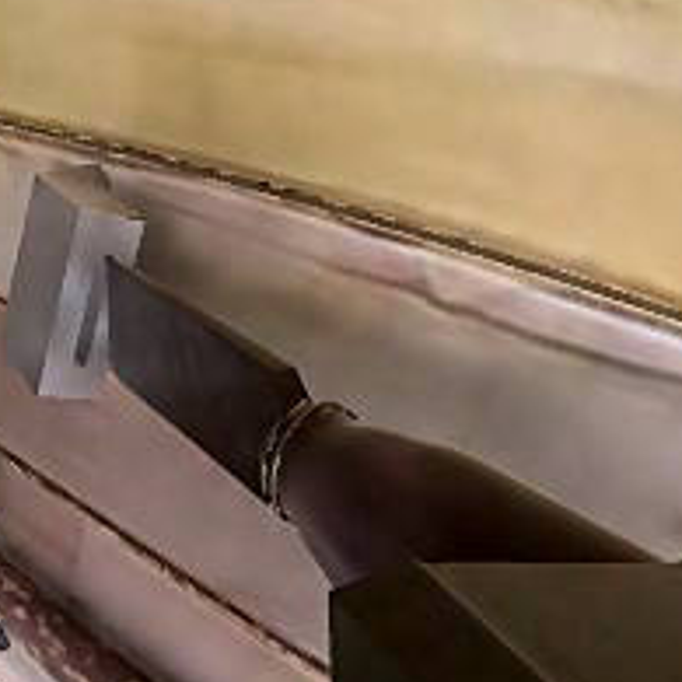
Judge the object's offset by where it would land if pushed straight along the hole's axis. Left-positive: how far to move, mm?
4.3 mm
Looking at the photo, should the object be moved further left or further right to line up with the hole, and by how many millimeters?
Further left, 4.3 mm
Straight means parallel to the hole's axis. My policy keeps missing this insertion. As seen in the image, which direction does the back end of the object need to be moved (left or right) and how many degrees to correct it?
Left, 2 degrees
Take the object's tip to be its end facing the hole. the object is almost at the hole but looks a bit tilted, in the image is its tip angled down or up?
its tip is angled down.
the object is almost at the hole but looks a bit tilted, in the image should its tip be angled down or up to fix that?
its tip should be angled up.
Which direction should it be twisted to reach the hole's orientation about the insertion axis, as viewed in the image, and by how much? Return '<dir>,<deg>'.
clockwise,15
